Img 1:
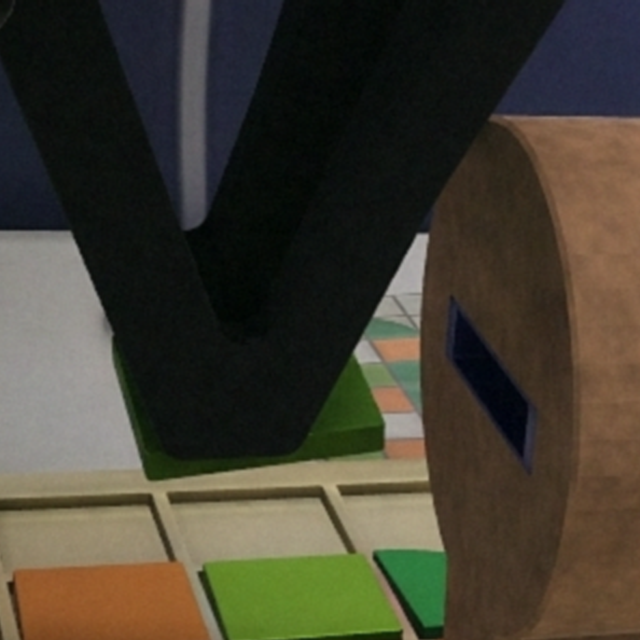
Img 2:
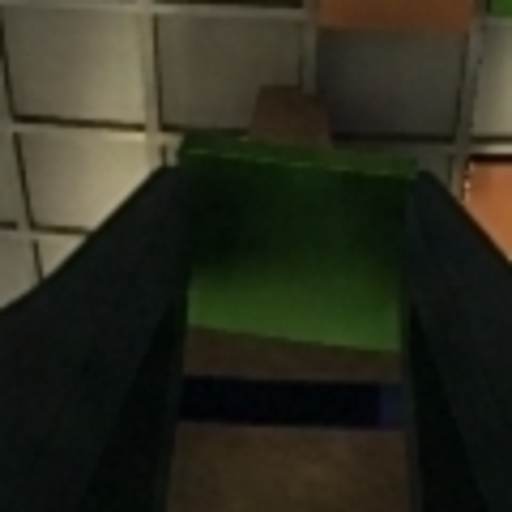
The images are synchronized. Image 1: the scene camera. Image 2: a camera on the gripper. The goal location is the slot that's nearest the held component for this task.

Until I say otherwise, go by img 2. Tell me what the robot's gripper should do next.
Tilt the held component's tail end 5.5° toward the viewer, pivoting on its leading end. Roll it 7.5° anticlockwise, as seen from its tail end. Move the held component 2.9 mm to the left. Then guide it straight in.
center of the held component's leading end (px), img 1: [360, 377]
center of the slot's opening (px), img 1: [488, 380]
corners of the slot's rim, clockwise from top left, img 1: [456, 307], [528, 405], [523, 460], [452, 359]
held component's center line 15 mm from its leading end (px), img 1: [228, 392]
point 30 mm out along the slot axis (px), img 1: [229, 387]
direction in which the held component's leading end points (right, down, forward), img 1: [0.94, -0.13, 0.31]
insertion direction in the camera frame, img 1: [0.93, -0.05, 0.37]
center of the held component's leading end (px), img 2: [294, 330]
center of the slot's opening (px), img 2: [270, 402]
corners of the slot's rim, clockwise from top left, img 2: [161, 376], [382, 386], [384, 425], [155, 415]
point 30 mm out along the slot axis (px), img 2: [270, 242]
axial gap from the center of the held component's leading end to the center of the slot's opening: 14.5 mm
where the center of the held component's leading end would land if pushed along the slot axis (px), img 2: [292, 400]
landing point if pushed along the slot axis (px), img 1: [481, 374]
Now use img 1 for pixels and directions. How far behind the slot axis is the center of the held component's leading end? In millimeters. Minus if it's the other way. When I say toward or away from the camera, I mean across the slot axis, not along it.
+2.8
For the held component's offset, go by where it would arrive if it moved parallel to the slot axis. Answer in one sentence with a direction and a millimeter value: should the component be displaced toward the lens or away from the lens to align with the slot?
It should be displaced 2.8 mm toward the lens.
